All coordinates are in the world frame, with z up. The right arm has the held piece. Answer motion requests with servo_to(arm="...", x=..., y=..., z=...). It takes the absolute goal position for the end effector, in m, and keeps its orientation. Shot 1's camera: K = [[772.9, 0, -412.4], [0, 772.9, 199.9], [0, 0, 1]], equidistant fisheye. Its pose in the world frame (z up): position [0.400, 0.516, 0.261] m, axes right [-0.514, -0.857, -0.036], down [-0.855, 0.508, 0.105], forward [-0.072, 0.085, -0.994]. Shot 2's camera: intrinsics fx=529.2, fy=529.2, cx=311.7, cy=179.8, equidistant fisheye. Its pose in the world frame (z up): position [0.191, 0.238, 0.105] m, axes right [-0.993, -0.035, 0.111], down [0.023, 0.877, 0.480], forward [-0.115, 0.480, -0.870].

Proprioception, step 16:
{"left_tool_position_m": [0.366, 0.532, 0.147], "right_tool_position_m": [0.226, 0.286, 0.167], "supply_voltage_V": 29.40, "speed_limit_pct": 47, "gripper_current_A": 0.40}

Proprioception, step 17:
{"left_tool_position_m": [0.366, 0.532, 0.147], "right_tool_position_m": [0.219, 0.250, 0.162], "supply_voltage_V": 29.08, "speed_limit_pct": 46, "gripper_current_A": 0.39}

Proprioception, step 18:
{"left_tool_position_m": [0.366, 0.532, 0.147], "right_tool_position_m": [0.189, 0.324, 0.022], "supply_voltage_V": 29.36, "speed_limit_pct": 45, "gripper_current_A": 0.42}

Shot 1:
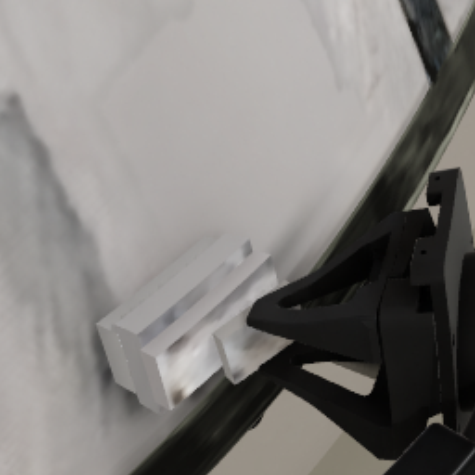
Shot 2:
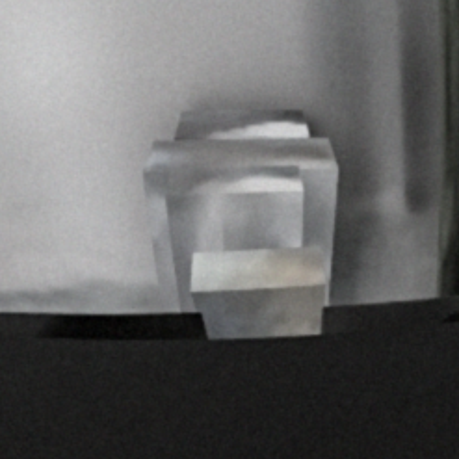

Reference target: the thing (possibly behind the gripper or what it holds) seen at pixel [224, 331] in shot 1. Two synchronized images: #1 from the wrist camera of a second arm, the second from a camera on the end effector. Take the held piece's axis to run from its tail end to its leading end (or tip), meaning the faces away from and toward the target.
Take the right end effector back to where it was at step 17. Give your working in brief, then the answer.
Now at [0.189, 0.324, 0.022]
Move by [0.030, -0.074, 0.140]
x: 0.189 + 0.030 = 0.219
y: 0.324 - 0.074 = 0.250
z: 0.022 + 0.140 = 0.162
=> servo_to(arm="right", x=0.219, y=0.250, z=0.162)
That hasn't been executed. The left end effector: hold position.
servo_to(arm="left", x=0.366, y=0.532, z=0.147)
